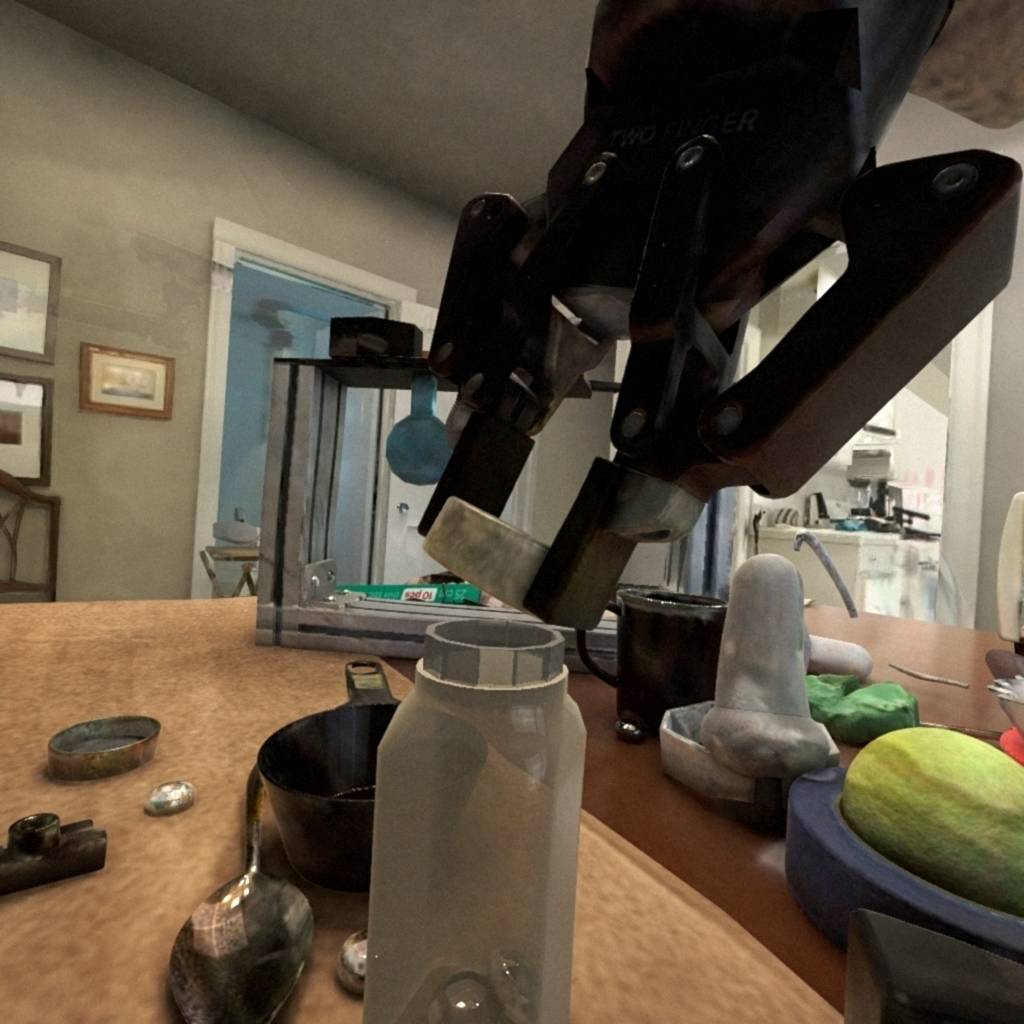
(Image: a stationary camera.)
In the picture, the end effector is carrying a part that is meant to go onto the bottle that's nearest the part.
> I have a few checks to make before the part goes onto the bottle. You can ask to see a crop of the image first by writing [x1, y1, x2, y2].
[370, 470, 630, 730]
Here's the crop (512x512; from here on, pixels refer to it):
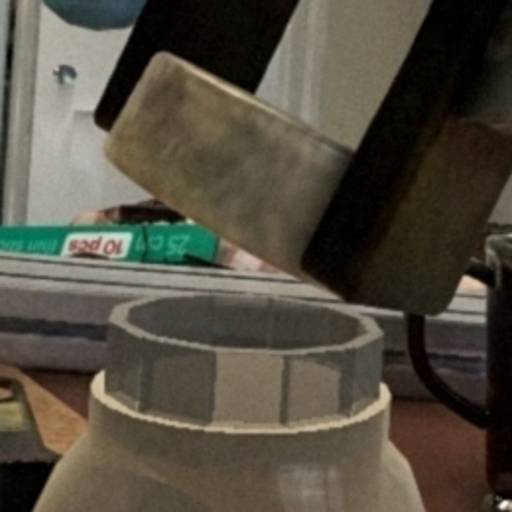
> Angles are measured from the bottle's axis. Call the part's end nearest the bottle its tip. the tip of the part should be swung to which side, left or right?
right
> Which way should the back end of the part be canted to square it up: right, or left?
It should be canted left.
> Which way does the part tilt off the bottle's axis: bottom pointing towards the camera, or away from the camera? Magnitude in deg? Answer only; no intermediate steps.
towards, 1°
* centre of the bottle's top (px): (245, 318)
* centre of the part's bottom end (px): (239, 228)
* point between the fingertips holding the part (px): (252, 224)
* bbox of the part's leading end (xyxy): [98, 150, 378, 311]
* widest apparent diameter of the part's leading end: 321 px
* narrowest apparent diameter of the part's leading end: 33 px
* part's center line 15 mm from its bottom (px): (295, 127)
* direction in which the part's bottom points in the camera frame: [-0.49, 0.87, -0.03]
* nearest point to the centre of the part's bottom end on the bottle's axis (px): (251, 229)
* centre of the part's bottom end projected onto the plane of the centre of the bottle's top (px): (233, 317)
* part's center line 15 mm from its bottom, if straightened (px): (246, 112)
